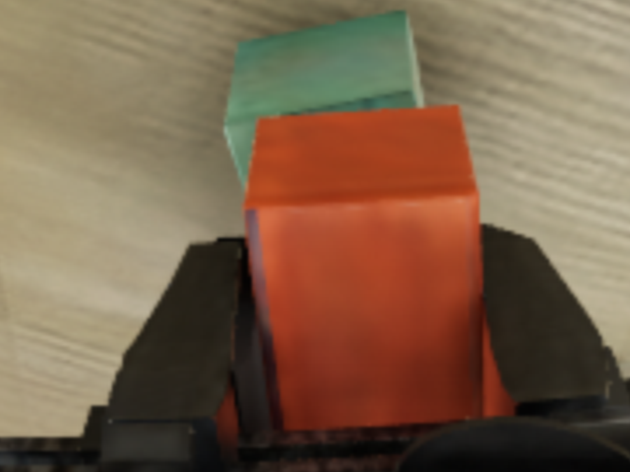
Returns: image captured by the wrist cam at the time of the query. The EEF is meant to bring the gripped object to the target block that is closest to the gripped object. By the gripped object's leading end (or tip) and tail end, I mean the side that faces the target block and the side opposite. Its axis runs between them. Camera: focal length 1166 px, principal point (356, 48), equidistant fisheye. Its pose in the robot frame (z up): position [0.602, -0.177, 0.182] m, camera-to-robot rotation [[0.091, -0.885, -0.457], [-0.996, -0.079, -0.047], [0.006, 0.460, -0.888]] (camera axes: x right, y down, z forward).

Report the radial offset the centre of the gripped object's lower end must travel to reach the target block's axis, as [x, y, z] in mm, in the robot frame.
[-0.5, 1.8, 0.0]

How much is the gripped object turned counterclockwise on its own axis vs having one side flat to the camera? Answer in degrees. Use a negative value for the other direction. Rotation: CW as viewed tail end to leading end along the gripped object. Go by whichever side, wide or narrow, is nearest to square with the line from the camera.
2

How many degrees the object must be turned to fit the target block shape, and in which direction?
9° counterclockwise

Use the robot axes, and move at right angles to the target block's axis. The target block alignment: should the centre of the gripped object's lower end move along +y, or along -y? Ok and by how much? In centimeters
+y, 0.2 cm

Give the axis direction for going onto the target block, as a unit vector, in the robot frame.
[0.00, 0.00, -1.00]

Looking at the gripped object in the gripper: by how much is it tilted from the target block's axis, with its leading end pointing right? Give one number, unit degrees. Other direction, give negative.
0

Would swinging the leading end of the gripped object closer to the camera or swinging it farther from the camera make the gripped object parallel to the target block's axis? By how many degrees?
Closer, 9°

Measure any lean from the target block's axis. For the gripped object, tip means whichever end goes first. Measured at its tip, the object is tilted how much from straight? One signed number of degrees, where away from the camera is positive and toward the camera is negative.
+9°

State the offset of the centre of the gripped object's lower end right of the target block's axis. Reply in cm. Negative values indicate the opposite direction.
0.2

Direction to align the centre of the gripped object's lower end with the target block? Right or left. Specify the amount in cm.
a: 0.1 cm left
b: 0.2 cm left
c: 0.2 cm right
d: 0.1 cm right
b

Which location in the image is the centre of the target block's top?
(359, 259)

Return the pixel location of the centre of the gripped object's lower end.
(371, 280)

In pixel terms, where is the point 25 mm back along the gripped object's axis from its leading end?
(374, 367)

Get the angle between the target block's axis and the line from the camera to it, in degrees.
38°

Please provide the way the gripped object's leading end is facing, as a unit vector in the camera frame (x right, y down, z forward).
[-0.01, -0.32, 0.95]

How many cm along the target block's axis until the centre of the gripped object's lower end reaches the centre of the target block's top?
0.6 cm

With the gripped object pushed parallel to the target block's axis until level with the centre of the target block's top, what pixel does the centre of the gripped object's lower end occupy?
(370, 257)

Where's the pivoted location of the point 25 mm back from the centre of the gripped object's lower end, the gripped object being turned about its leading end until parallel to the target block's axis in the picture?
(374, 387)

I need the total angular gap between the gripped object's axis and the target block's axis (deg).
9°
